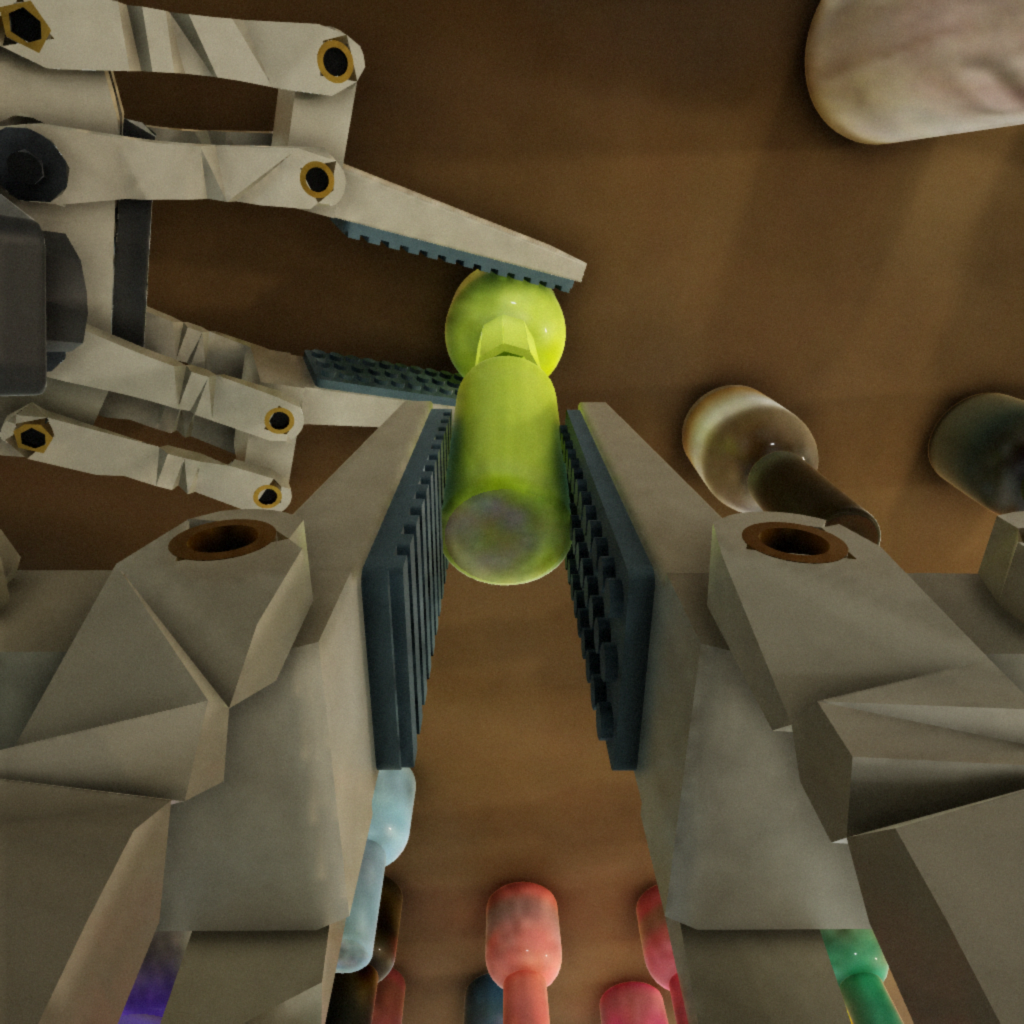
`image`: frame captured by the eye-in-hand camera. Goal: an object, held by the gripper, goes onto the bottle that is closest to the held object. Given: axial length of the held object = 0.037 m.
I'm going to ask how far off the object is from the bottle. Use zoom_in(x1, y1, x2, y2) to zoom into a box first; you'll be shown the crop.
zoom_in(330, 310, 630, 610)
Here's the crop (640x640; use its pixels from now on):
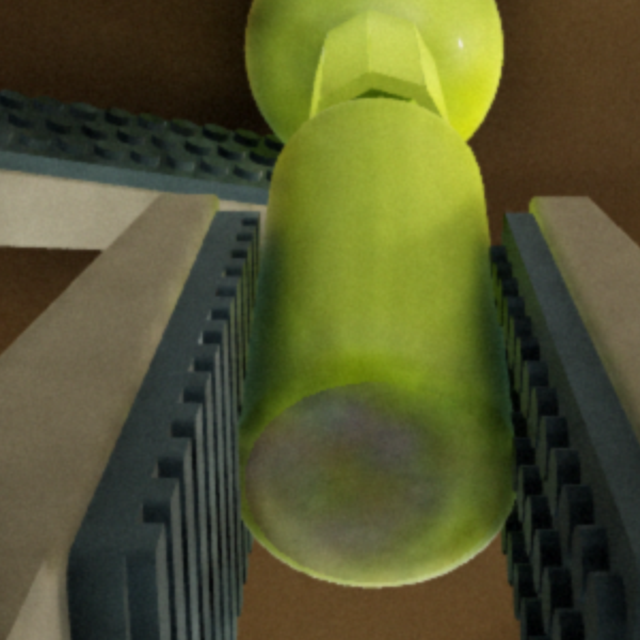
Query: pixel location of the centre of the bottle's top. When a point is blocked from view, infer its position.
(378, 144)
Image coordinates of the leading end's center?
(376, 192)
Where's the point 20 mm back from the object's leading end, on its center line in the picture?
(375, 331)
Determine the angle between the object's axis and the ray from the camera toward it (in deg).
27.9
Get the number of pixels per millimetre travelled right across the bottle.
11.4
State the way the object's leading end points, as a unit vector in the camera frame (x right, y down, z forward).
[0.00, -0.61, 0.80]
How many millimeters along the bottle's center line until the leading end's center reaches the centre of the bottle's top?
Can't tell exactly when looking along the axis: probably 8 to 21 mm. A look from the side would help.
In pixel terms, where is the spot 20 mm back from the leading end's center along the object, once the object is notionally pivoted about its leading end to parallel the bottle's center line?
(381, 273)
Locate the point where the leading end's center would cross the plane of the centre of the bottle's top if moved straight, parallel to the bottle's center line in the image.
(374, 150)
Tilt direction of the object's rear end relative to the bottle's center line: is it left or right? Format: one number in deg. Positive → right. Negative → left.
-1.1
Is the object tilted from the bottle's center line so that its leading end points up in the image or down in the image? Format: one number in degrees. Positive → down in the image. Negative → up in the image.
-12.5
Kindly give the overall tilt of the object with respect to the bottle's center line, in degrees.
12.5
